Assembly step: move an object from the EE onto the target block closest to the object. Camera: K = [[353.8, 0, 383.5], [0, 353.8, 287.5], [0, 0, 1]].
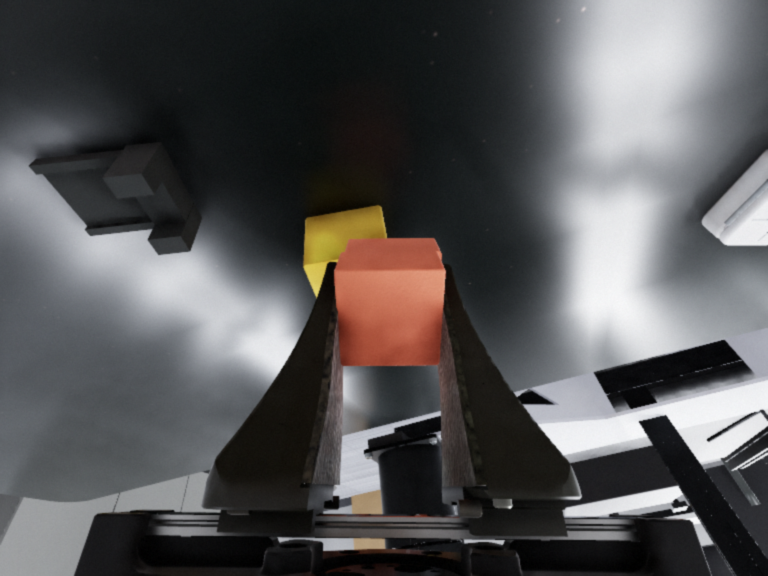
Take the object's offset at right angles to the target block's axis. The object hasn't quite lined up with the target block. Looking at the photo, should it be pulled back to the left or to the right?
It should be pulled back to the left.

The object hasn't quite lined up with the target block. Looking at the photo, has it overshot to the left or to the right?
It has overshot to the right.

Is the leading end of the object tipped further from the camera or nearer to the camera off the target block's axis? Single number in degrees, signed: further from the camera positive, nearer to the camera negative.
+25

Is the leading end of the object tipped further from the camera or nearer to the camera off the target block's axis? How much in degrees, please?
further, 25 deg

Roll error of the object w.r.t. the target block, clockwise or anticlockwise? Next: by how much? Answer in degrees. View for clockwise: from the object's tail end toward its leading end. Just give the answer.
clockwise, 8 deg

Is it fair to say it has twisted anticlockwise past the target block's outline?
No

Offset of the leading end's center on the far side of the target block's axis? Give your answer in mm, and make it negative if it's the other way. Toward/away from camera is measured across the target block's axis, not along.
-10.4

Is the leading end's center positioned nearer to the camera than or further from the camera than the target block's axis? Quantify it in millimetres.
nearer, 10.4 mm

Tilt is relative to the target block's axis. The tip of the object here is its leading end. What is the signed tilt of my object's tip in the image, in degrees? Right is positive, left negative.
5°

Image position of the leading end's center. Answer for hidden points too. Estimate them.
[391, 280]

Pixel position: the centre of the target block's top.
[353, 285]

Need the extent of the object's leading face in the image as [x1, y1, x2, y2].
[347, 237, 435, 318]

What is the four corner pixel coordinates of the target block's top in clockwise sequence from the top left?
[301, 264], [389, 249], [397, 303], [323, 315]

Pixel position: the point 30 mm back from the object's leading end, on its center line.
[393, 317]

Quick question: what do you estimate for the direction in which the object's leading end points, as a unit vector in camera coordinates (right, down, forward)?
[0.00, -0.41, 0.91]

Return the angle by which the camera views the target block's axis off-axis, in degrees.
48 deg

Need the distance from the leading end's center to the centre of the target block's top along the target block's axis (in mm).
9.1 mm

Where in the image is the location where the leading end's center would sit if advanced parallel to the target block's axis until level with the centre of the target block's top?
[388, 264]

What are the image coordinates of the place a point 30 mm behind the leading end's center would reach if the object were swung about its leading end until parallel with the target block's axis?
[403, 344]
